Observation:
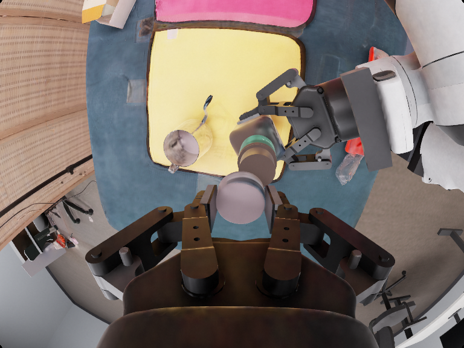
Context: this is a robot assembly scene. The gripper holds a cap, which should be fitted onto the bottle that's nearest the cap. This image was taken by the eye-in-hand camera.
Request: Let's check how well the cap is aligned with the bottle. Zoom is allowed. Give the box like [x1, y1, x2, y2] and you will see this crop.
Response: [200, 130, 310, 240]
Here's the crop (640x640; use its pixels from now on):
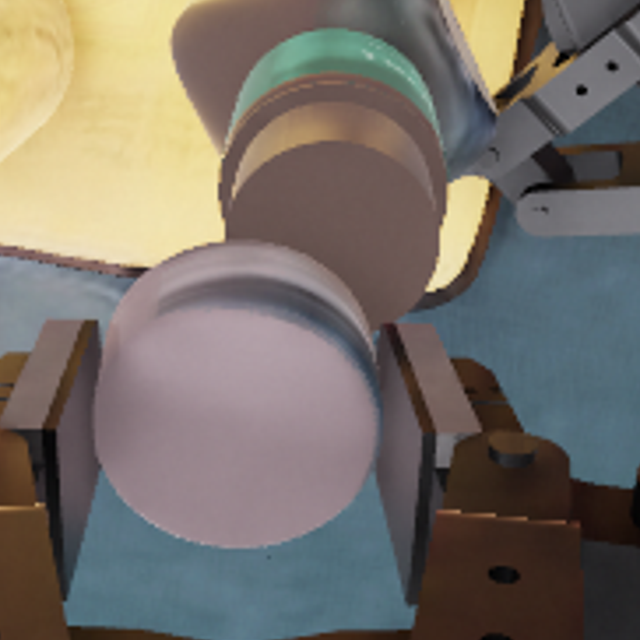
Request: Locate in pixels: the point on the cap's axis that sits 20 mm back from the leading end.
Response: (237, 436)
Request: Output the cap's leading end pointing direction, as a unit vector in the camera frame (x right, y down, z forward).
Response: [0.05, -0.40, 0.91]
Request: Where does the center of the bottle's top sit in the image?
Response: (332, 244)
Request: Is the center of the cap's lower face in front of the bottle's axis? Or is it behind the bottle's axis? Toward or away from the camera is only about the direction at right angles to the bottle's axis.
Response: behind
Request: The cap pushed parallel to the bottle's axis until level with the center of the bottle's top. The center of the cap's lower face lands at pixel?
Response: (243, 337)
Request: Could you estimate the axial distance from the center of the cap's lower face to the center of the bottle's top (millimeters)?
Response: 7.8 mm
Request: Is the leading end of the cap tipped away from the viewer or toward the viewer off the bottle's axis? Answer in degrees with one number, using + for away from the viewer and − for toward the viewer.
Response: 2
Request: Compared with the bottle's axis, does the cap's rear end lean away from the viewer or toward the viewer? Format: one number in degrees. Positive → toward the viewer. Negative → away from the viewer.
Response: 2
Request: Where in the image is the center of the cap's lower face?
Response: (238, 362)
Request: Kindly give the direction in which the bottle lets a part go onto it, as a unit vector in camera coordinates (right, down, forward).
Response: [0.14, -0.42, 0.90]
